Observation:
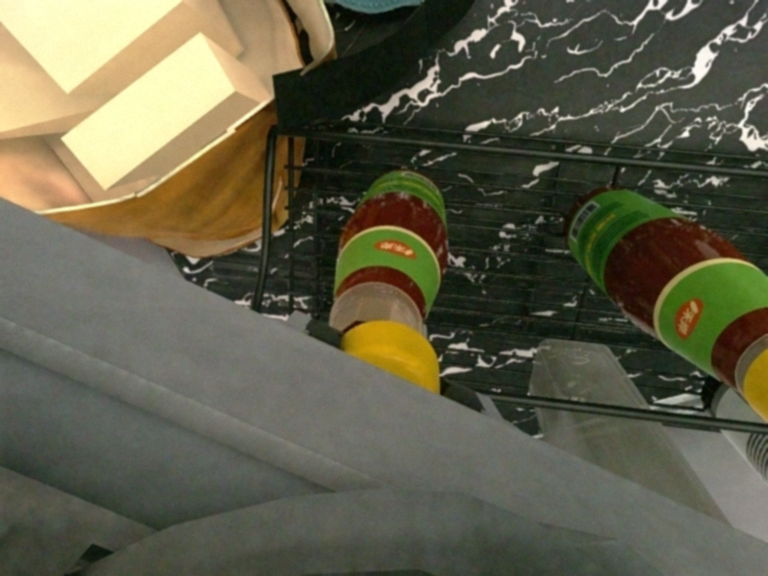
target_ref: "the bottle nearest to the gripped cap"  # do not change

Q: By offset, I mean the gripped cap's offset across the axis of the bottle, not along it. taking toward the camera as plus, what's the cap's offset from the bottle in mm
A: -1.9 mm
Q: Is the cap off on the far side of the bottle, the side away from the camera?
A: Yes
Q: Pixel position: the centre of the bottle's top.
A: [368, 354]
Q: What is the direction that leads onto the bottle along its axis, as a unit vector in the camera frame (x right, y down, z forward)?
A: [0.09, -0.38, 0.92]
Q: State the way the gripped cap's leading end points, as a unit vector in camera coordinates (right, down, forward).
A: [0.10, -0.37, 0.93]
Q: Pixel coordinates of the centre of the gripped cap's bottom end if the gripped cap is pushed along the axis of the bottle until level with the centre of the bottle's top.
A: [385, 363]
